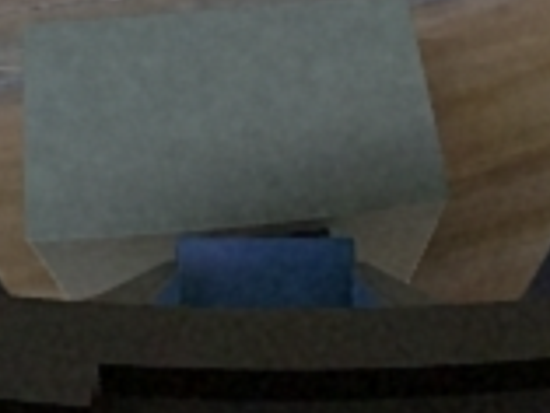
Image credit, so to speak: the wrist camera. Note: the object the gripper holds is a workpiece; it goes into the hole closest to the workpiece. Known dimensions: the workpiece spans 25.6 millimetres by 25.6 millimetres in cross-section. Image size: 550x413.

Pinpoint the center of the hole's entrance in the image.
[261, 258]

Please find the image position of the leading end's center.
[266, 258]

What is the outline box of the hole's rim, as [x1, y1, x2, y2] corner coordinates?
[175, 225, 346, 285]

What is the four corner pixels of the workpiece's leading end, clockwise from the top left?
[176, 235], [355, 235], [345, 277], [190, 277]

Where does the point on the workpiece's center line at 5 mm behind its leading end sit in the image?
[266, 289]

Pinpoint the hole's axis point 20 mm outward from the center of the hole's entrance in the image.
[277, 370]

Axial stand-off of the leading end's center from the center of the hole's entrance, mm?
4.1 mm

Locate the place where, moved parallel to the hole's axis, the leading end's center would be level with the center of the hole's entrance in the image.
[263, 234]

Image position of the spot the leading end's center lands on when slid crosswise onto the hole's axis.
[264, 281]

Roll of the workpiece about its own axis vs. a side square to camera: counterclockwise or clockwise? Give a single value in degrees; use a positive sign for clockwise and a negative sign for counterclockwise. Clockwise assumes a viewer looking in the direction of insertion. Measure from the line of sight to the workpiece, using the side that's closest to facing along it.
-1

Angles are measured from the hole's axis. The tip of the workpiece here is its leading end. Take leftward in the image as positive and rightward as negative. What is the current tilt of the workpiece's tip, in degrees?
-7°

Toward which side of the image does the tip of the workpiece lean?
Right

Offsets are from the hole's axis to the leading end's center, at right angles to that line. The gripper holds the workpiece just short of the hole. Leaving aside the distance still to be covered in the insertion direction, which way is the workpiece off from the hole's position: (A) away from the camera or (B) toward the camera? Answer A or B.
B

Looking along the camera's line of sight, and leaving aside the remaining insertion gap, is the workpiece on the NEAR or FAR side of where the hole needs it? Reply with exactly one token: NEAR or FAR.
NEAR

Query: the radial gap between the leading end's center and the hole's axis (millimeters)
14.1
